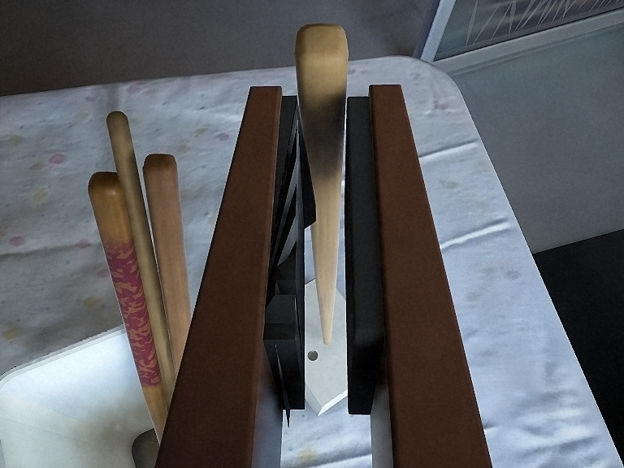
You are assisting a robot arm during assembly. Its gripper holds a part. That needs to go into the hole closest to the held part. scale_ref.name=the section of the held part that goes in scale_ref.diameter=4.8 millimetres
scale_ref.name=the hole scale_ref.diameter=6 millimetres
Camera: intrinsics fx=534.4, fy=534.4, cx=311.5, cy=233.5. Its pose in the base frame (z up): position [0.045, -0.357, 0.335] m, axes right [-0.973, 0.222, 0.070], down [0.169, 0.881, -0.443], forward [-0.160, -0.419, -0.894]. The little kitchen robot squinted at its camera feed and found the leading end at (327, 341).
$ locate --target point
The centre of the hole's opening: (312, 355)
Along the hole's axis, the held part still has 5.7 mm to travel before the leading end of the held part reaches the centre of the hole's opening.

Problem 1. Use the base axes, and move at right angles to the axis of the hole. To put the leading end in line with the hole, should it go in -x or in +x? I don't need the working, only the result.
+x

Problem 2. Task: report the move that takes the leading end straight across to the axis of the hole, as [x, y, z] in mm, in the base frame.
[9.0, 4.8, 0.0]

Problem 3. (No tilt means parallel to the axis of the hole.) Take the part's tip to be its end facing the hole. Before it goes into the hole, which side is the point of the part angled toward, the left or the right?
It's angled toward the right.

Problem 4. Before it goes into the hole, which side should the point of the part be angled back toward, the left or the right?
It should be angled back toward the left.

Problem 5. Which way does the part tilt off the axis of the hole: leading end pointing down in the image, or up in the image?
Up

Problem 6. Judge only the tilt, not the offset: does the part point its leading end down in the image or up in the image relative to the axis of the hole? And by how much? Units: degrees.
Up, 6.1 deg

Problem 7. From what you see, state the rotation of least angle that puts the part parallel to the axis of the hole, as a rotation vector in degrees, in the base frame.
[5, -7, 0]

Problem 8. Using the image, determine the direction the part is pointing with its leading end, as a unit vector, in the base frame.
[-0.12, -0.08, -0.99]

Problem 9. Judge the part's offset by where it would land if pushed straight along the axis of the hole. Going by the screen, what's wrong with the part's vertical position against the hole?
It's high

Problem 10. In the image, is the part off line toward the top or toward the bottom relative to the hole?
Toward the top
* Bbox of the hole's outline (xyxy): [307, 350, 318, 360]
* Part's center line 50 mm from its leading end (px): (326, 325)
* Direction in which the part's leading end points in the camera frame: [0.03, 0.35, 0.94]
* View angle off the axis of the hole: 14.1 deg
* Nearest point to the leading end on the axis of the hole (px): (313, 353)
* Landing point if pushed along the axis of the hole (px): (326, 344)
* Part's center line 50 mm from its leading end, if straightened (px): (337, 314)
